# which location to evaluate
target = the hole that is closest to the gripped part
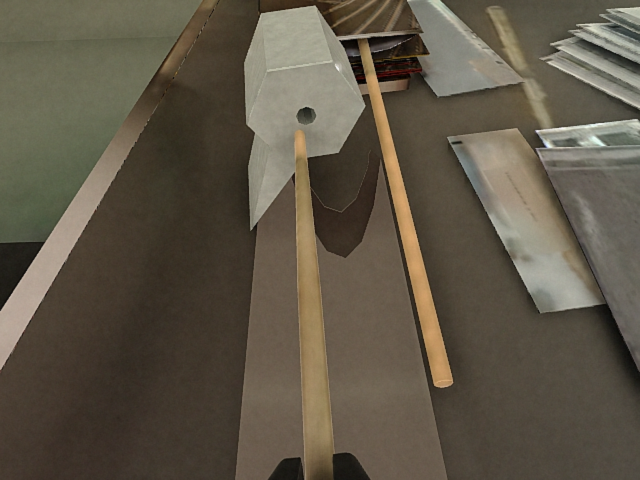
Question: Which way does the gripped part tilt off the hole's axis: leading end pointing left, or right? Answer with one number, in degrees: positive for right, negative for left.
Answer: 4
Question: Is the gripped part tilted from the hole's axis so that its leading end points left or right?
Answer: right
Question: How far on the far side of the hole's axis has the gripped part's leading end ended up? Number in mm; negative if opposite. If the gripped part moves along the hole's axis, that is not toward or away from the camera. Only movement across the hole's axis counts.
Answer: 4.4
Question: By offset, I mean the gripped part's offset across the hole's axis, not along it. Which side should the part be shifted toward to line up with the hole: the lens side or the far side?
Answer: the lens side
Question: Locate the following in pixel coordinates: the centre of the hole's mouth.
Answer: (306, 116)
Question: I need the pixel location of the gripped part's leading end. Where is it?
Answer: (299, 132)
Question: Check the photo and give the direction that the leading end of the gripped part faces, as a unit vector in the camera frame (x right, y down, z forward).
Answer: [-0.07, -0.75, 0.66]
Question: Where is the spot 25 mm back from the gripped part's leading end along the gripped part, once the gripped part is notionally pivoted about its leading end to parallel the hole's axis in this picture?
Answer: (308, 184)
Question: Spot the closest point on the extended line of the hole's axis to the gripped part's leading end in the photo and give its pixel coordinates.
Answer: (306, 118)
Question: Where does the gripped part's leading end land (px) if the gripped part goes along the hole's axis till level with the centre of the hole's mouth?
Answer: (298, 129)
